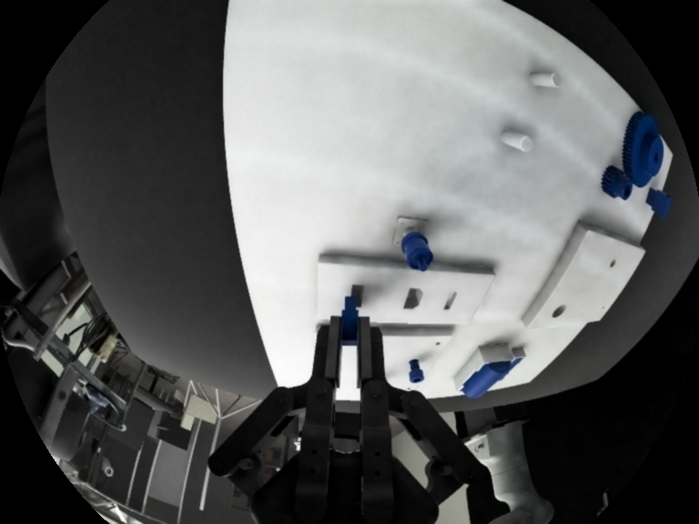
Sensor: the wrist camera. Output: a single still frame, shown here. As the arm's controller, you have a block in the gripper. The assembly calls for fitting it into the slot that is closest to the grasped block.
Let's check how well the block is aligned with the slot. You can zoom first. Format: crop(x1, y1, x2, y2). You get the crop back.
crop(310, 270, 410, 370)
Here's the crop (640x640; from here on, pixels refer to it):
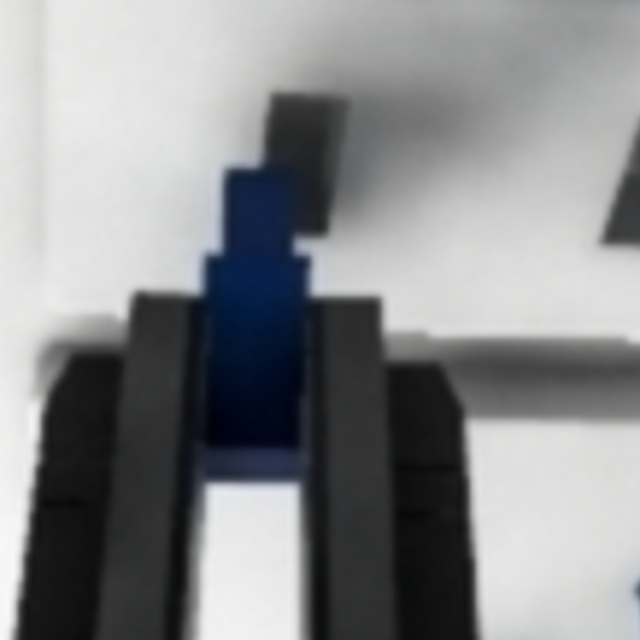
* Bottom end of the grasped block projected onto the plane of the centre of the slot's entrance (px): [260, 186]
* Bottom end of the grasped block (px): [260, 214]
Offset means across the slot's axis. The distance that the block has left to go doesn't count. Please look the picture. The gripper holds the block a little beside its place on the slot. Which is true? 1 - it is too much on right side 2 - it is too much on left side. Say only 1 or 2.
2
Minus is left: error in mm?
-3.9 mm
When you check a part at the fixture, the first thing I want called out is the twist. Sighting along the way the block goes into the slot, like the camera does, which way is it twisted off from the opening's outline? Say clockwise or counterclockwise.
counterclockwise
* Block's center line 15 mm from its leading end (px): [256, 355]
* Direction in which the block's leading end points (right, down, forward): [0.03, -0.78, 0.62]
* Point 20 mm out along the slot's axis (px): [303, 326]
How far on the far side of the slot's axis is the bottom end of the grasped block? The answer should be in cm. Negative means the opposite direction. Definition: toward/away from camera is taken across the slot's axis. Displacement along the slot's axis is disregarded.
0.24
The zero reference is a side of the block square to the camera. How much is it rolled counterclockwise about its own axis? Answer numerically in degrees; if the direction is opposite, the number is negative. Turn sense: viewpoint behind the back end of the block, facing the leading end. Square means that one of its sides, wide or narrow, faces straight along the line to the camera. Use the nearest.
1
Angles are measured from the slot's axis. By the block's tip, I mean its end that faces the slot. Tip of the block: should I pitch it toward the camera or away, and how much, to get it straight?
Away, 15°
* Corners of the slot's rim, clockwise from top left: [270, 92], [351, 97], [327, 238], [252, 233]
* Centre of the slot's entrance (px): [299, 168]
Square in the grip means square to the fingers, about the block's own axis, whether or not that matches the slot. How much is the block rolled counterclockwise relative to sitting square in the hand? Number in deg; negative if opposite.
1
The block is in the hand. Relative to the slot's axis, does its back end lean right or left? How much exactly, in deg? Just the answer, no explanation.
Left, 1°
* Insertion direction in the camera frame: [0.01, -0.60, 0.80]
